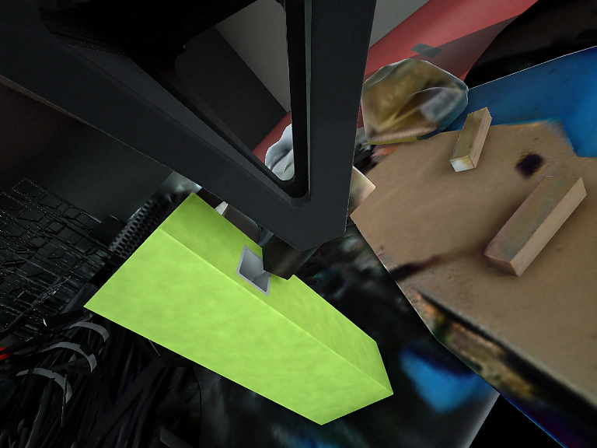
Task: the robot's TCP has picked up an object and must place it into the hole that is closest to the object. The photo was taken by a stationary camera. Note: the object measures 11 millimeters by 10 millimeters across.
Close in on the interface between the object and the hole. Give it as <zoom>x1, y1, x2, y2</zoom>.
<zoom>210, 210, 310, 310</zoom>
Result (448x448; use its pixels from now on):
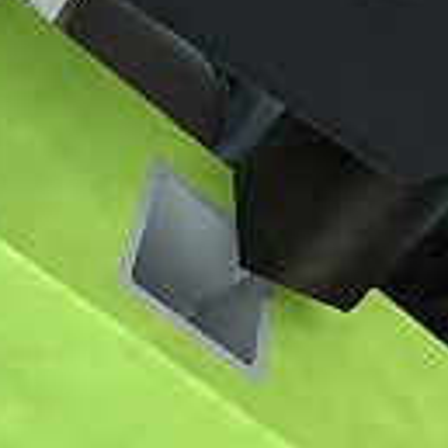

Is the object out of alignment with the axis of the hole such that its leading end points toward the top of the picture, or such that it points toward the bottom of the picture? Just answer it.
down

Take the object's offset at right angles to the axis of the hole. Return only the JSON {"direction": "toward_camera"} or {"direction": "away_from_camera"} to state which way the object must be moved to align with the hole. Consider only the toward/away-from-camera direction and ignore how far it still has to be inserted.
{"direction": "toward_camera"}

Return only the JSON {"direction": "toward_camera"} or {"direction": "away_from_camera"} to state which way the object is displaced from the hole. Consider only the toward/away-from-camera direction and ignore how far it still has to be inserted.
{"direction": "away_from_camera"}

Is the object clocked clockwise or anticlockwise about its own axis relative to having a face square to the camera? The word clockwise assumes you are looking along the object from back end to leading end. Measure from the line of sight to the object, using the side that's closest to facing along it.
anticlockwise

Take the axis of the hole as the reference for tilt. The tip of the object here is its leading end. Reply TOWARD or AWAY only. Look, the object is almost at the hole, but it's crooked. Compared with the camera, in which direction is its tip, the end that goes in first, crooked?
AWAY

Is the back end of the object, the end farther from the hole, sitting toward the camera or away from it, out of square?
Toward the camera

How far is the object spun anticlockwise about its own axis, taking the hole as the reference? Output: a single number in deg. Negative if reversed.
9.2

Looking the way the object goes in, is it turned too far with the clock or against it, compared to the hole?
Against it

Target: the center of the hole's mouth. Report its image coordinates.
(205, 266)

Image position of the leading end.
(287, 242)

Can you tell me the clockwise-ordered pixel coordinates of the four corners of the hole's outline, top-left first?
(160, 170), (267, 255), (253, 370), (129, 279)

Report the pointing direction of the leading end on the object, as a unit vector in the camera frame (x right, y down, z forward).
[-0.61, 0.71, 0.35]

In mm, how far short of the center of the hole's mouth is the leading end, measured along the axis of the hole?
3.5 mm

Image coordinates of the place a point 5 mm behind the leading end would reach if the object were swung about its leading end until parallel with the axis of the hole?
(335, 206)

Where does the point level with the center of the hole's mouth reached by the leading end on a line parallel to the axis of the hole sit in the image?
(255, 267)

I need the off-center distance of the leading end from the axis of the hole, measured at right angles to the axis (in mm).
5.9 mm
